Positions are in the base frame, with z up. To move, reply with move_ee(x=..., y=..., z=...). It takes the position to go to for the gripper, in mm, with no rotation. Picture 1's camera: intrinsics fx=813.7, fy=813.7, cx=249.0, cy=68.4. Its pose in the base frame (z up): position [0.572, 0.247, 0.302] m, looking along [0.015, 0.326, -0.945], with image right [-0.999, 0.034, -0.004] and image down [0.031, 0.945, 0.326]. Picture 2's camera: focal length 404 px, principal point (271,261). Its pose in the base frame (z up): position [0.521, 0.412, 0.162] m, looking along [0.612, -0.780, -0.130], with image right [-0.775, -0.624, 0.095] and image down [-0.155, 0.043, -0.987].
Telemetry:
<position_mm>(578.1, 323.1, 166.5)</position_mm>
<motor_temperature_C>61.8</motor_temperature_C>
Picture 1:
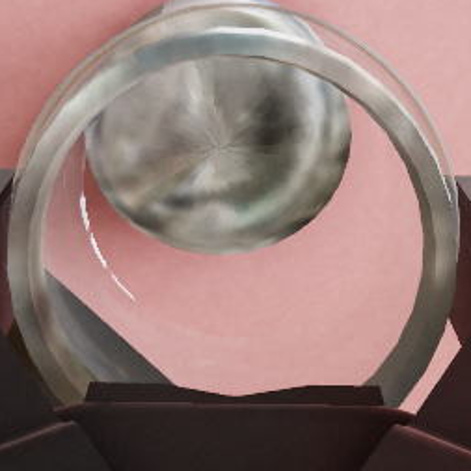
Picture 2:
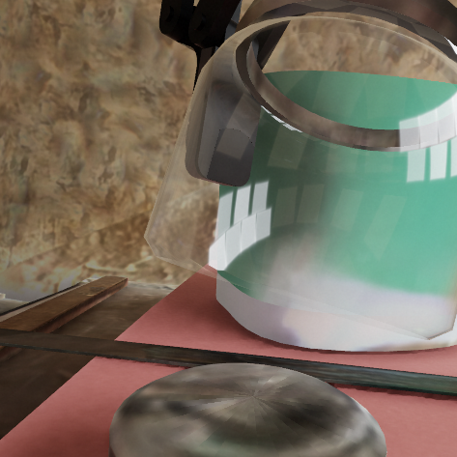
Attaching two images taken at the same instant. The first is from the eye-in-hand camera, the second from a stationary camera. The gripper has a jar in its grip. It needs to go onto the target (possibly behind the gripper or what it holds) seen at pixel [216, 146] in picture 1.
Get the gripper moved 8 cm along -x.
move_ee(x=498.1, y=323.1, z=166.5)
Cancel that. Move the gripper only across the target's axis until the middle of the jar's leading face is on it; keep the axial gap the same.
move_ee(x=584.2, y=326.2, z=166.5)
